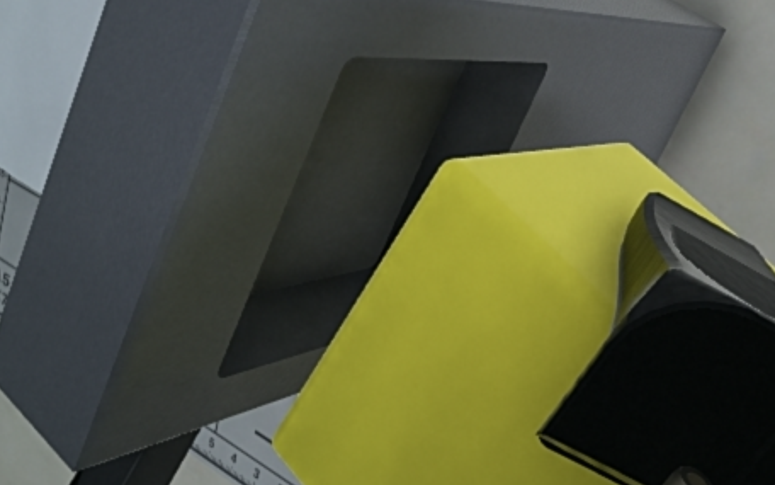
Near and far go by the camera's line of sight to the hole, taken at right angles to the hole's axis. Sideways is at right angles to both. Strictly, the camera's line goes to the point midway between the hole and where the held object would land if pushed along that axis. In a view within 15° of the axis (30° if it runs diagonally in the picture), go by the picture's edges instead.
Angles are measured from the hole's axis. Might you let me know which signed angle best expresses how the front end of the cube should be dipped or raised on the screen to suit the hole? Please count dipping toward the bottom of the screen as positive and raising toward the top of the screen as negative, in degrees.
+7°

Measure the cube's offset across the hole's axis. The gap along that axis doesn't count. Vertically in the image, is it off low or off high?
Low

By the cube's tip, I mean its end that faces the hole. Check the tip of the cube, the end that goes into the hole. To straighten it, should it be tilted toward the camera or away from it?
Away from it

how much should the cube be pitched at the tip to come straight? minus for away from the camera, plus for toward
-4°

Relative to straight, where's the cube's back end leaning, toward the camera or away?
It's leaning away from the camera.
